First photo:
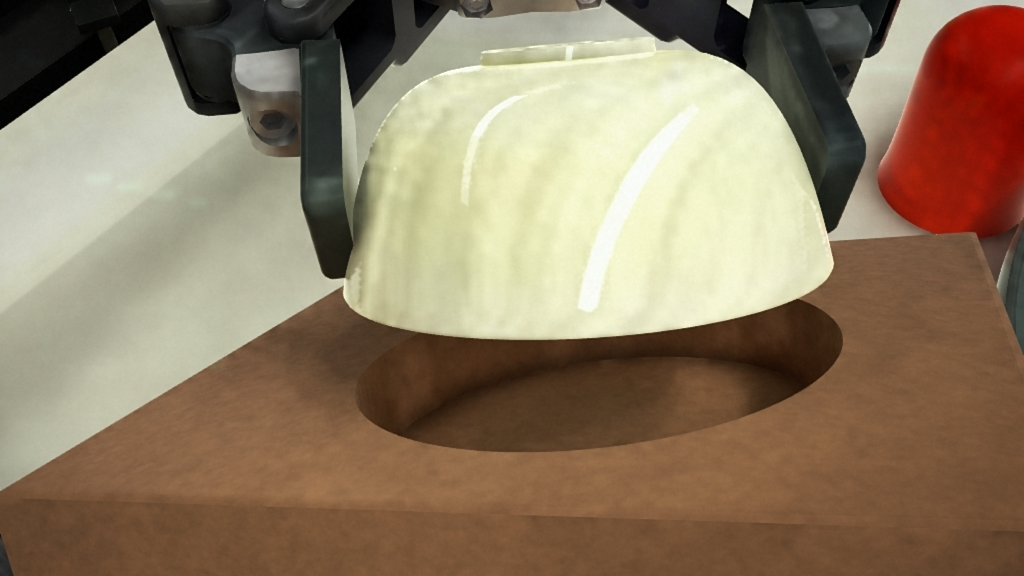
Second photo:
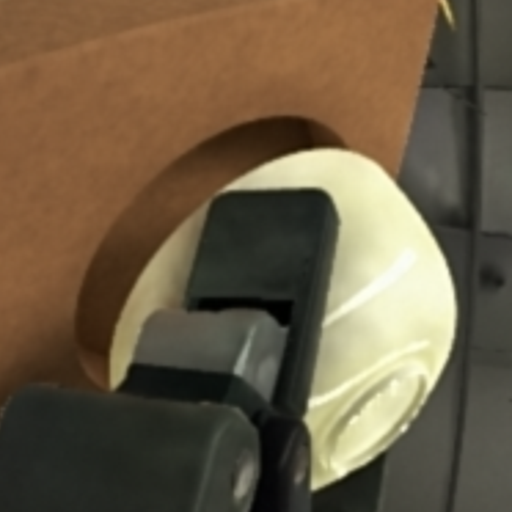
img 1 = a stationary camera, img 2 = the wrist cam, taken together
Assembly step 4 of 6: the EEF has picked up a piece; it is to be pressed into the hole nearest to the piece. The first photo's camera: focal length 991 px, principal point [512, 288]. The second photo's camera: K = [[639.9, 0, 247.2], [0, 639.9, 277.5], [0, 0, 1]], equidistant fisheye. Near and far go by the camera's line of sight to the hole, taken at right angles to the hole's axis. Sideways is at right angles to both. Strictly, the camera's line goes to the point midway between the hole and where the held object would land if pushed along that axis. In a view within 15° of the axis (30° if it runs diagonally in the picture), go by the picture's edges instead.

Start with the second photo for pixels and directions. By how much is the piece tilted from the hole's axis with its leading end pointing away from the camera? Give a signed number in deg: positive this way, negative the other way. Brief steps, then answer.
If it were straight, the piece would be seen about 61° from end-on
It's seen about 58° from end-on
Its rear end leans 61 - 58 = 3° towards the camera, so its leading end points away from the camera
=> 3

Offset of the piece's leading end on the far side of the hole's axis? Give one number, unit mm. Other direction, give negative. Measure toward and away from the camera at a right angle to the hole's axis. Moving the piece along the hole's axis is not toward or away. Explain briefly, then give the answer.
The second photo: leading end at [269, 310], hole at [231, 274]
The first photo: leading end at [582, 270], hole at [591, 350]
Let g be the gap along the axis, d the offset away from the second photo's camera, and s the offset to the right in the second photo
s ≈ 0.4 mm
In the second photo it looks 12.0 mm out along the axis: 0.83 g + 0.55 d = 12.0
In the first photo it looks 0.4 mm across the axis (right is positive): -0.97 d + 0.24 s = 0.4
Solving: g = 14.7 mm, d = -0.3 mm
=> -0.3
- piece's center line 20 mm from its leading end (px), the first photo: [574, 154]
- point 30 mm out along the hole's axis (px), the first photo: [568, 183]
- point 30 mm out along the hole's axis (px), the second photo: [311, 356]
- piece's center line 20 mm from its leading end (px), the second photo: [325, 367]
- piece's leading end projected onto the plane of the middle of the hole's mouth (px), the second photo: [232, 272]
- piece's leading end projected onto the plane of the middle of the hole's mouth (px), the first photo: [593, 350]
